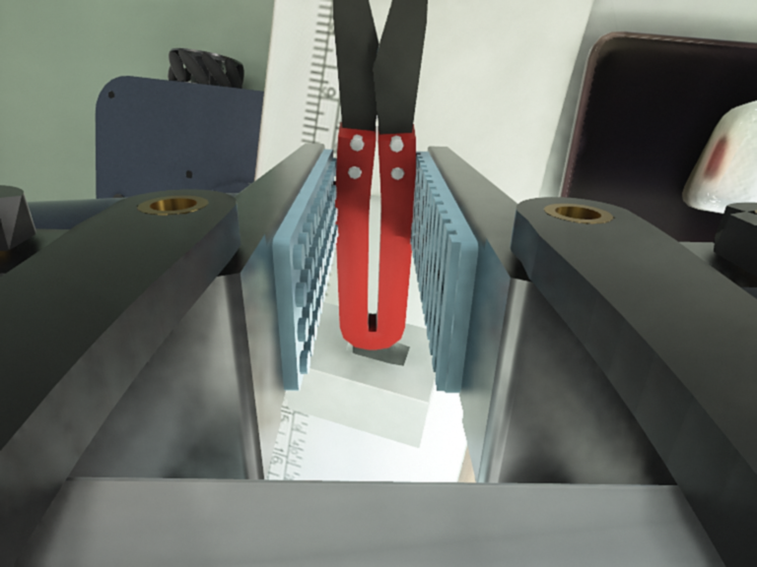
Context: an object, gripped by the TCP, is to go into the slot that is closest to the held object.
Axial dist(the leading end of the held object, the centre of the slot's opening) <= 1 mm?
No

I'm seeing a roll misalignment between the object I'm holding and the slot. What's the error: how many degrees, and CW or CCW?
17° CCW

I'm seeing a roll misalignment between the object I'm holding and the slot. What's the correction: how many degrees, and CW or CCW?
17° CW

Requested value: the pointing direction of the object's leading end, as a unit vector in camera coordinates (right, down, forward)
[-0.03, 0.76, 0.65]

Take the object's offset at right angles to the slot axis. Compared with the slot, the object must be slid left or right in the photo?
Right

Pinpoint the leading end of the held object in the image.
(371, 340)

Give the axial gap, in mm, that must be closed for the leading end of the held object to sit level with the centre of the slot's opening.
8 mm

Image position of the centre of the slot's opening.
(377, 348)

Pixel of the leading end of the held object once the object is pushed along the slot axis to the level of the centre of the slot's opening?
(370, 356)

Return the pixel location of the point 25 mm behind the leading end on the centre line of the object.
(373, 278)

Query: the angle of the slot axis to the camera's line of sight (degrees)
41

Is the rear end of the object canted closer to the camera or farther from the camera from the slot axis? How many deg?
0 degrees

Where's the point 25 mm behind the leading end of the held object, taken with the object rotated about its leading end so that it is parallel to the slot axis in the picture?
(376, 279)

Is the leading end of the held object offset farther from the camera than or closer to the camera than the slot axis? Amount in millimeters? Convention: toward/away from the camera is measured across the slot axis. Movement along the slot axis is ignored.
4 mm closer

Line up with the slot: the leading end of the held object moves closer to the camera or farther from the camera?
Farther

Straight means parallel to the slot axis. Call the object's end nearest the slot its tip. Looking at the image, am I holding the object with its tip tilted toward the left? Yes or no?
No

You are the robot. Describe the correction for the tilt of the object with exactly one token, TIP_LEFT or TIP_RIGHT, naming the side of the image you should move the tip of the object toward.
TIP_LEFT
